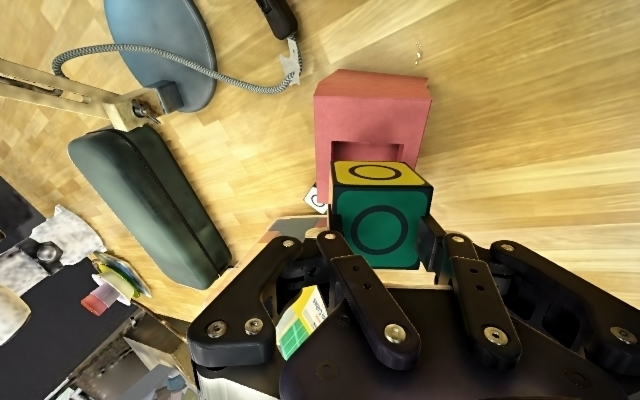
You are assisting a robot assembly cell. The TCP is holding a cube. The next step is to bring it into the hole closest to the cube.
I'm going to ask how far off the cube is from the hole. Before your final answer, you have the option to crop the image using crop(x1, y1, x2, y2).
crop(260, 100, 480, 320)
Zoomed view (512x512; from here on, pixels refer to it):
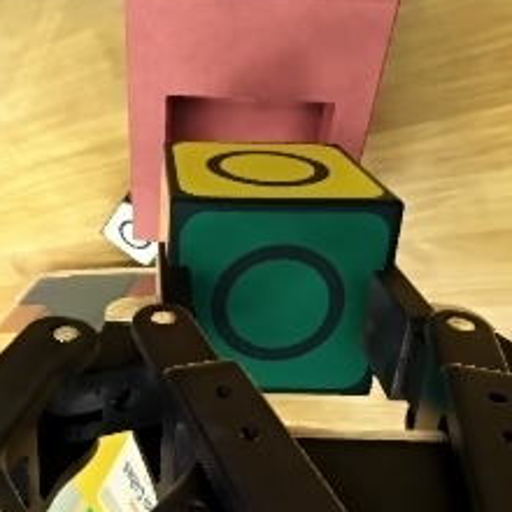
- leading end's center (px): (244,222)
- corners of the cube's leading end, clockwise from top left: (162,139), (339,142), (318,298), (157,295)
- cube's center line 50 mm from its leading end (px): (273,295)
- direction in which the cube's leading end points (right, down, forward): [0.01, -0.37, 0.93]
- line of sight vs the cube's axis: 23°
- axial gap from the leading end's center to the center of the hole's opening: 28.9 mm
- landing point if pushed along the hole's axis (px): (244,170)
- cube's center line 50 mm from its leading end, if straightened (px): (242,344)
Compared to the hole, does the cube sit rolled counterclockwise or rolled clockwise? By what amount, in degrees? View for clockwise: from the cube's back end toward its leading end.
clockwise, 1°
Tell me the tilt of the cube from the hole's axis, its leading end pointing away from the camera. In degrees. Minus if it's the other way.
18
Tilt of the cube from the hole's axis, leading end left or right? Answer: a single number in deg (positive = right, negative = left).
-8
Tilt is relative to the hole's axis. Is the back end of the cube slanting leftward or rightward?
It slants rightward.
